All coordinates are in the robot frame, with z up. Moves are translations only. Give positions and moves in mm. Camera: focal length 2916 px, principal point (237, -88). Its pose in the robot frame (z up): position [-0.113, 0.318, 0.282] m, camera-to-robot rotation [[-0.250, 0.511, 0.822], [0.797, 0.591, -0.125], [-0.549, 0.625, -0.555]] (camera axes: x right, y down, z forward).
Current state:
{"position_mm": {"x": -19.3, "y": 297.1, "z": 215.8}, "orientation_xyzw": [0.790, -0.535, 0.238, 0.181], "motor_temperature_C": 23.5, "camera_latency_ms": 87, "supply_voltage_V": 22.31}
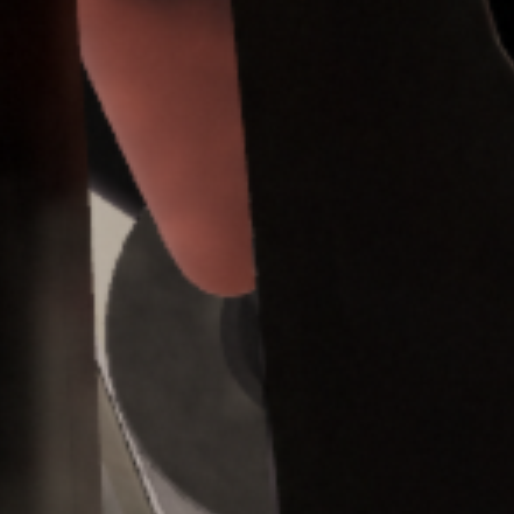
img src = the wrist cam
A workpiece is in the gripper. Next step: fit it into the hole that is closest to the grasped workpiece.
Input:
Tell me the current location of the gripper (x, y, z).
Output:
{"x": -19.3, "y": 297.1, "z": 215.8}

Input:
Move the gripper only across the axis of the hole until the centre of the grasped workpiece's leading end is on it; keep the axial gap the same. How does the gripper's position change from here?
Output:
{"x": -1.7, "y": 3.2, "z": -3.8}

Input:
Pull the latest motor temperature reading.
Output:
23.5 C
